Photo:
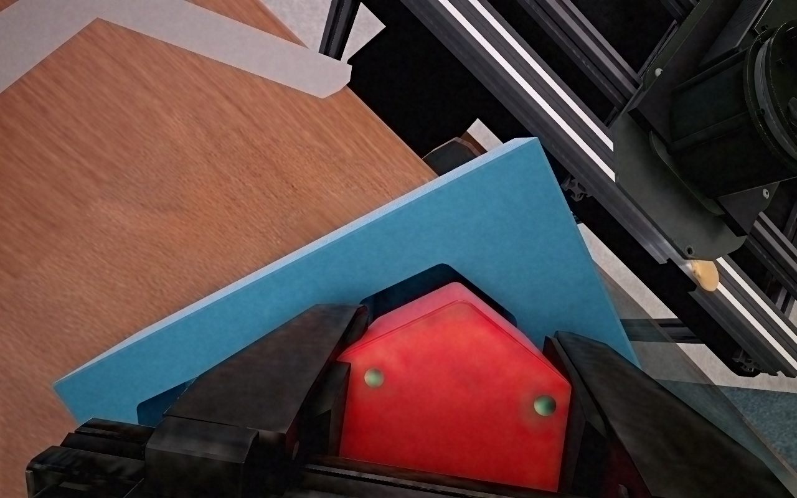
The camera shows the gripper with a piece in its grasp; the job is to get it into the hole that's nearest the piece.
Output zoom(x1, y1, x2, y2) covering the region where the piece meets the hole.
zoom(290, 108, 680, 498)
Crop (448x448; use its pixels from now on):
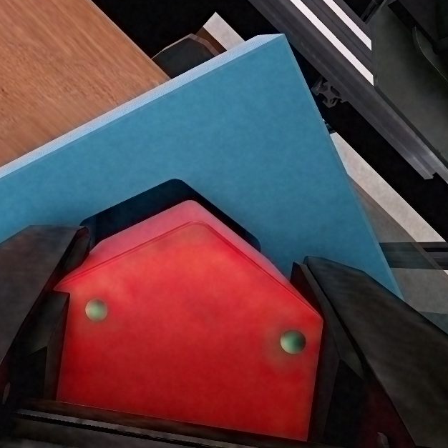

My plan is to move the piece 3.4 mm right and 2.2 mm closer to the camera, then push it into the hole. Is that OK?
Not yet. That move goes the wrong way. Swing the piece's tail end 14° farther from the camera, pivoting on its leading end. Move the piece 3.4 mm left and 2.2 mm closer to the camera. Then push it straight in.
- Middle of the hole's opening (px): [166, 278]
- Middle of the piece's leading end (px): [180, 302]
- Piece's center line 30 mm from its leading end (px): [181, 356]
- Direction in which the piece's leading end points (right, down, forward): [0.11, 0.00, 0.99]
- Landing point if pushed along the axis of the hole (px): [181, 288]
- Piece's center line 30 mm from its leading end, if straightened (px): [178, 401]
